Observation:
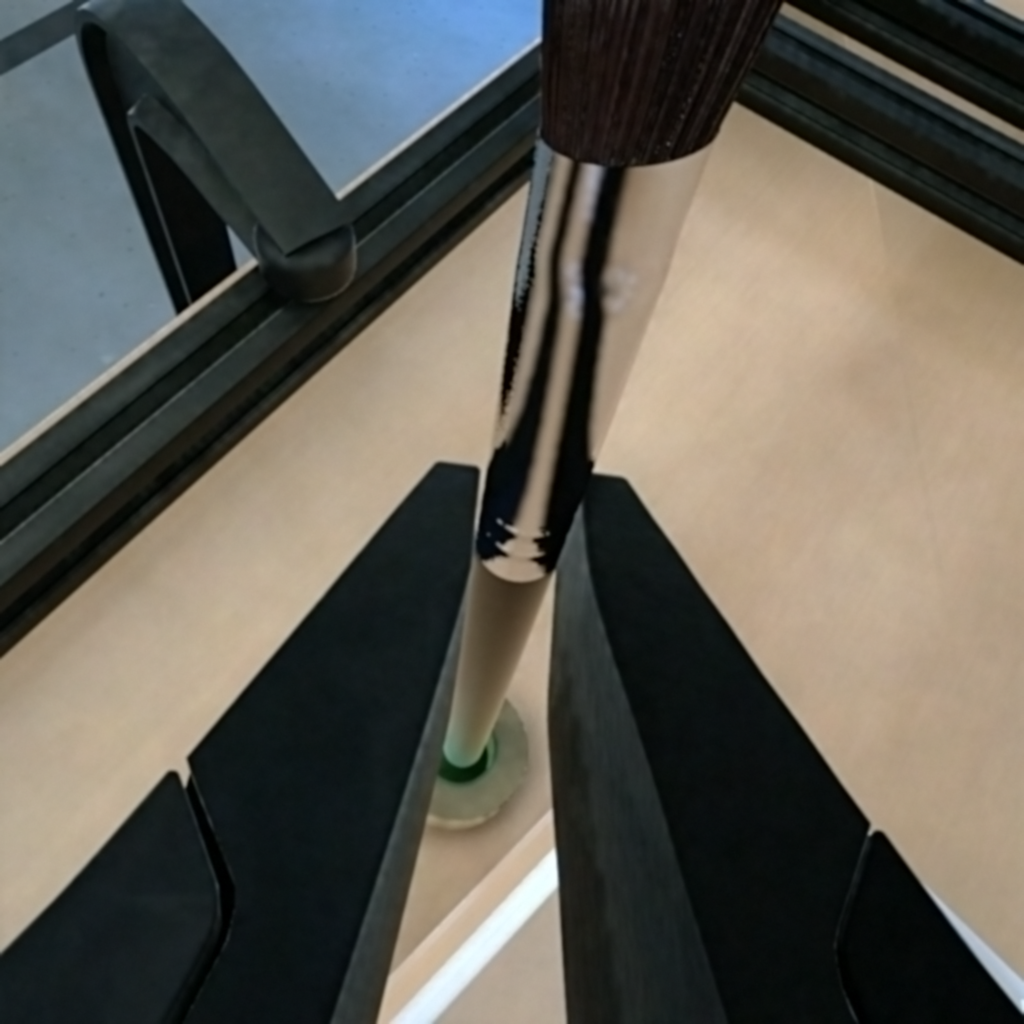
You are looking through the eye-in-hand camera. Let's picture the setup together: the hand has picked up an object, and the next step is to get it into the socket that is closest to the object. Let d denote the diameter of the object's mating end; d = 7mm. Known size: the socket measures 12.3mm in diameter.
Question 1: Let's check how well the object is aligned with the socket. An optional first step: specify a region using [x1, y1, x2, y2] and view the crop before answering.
[380, 680, 540, 840]
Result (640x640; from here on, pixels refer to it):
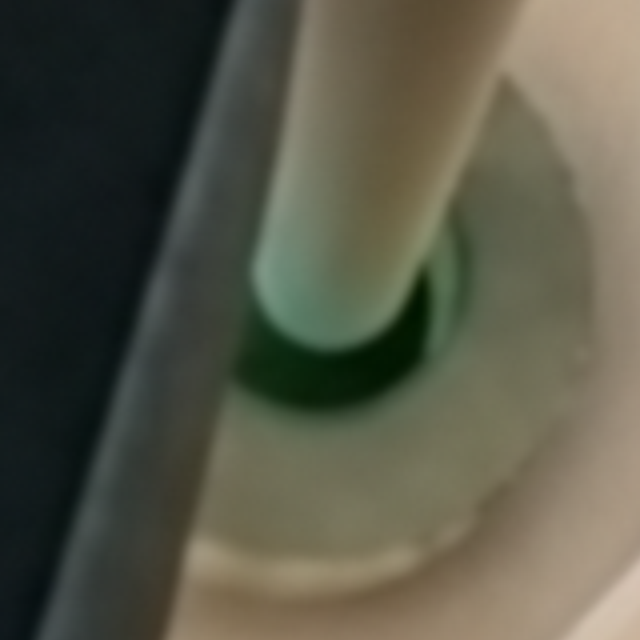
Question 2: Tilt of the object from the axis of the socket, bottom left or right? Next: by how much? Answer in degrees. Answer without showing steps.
0 degrees
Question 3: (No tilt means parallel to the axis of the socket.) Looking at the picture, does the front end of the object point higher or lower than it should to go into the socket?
lower
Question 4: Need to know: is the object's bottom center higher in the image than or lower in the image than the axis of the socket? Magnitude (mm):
0.5 mm lower
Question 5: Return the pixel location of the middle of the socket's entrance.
(319, 268)
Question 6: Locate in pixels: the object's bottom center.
(329, 277)
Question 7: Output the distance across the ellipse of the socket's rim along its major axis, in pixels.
282
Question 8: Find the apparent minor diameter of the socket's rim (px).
273
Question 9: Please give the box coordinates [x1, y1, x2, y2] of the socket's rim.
[182, 132, 454, 411]
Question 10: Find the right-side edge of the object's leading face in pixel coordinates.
(403, 279)
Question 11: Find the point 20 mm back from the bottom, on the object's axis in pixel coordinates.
(359, 169)
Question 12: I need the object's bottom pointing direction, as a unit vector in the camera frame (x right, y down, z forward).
[-0.11, 0.47, 0.88]
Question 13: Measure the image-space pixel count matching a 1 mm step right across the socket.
22.3
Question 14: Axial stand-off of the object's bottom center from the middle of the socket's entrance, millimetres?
Hard to tell when looking along the axis: about 0 to 14 mm. A side view would settle it.
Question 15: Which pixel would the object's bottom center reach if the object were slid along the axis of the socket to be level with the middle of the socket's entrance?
(328, 281)
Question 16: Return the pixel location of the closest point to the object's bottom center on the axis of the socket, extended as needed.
(320, 265)
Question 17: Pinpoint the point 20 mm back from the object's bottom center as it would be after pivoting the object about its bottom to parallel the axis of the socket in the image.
(363, 184)
